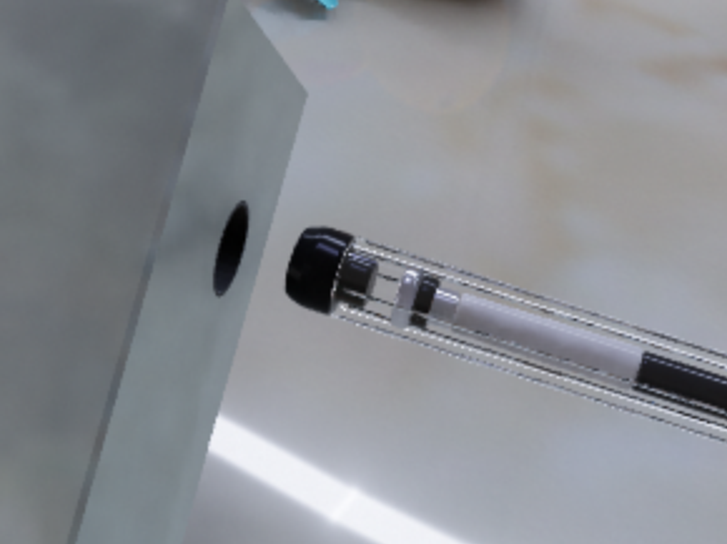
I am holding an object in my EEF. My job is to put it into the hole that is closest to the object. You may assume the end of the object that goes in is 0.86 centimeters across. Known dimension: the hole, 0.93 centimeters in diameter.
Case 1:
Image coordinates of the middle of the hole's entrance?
(231, 249)

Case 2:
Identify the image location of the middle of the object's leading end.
(296, 261)

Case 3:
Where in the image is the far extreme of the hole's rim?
(242, 251)

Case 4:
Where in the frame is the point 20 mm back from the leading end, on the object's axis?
(484, 321)

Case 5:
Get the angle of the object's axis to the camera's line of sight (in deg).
78

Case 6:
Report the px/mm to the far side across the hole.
2.5

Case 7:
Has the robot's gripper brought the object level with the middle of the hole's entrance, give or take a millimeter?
No

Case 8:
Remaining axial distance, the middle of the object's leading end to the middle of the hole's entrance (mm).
7 mm

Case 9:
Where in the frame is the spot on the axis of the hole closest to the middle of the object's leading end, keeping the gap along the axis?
(299, 268)

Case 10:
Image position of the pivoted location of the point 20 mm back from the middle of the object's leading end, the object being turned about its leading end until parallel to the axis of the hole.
(486, 314)

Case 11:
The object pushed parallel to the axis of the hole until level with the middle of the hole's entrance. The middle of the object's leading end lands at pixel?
(227, 241)

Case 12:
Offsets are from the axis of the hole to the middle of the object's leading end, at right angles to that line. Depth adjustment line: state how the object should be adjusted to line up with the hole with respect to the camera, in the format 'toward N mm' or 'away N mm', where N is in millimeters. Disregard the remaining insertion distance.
away 2 mm

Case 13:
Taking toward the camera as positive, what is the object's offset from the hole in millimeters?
2 mm

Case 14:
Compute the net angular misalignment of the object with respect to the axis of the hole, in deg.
2

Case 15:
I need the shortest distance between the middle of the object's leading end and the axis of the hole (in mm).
3
